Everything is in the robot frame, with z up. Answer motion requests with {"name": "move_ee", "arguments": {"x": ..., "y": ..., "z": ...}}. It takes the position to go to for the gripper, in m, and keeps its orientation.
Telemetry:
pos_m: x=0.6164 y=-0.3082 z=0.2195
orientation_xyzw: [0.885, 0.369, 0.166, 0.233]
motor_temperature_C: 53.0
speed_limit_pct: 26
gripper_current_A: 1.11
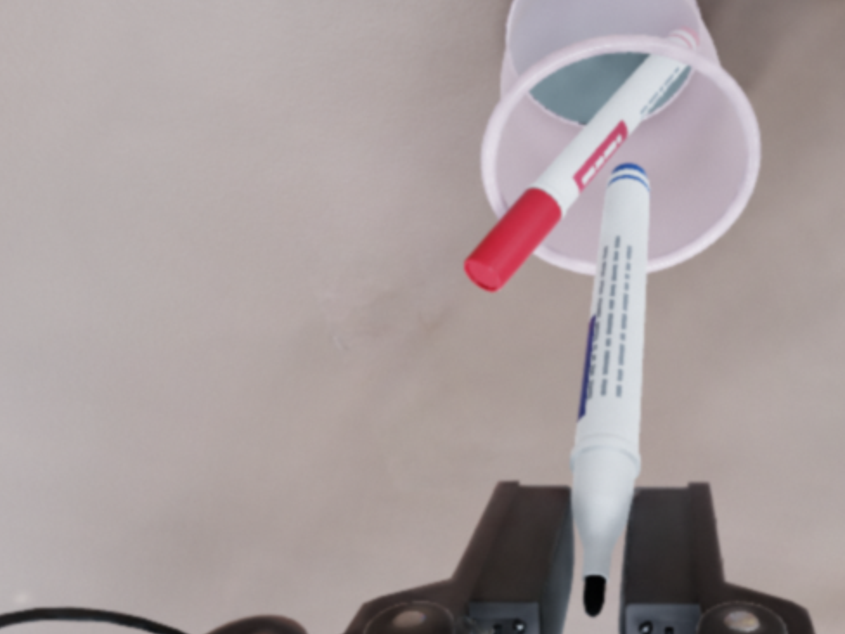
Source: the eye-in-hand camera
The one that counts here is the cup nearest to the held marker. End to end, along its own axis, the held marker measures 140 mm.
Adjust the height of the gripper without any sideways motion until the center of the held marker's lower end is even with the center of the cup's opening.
{"name": "move_ee", "arguments": {"x": 0.6164, "y": -0.3082, "z": 0.2157}}
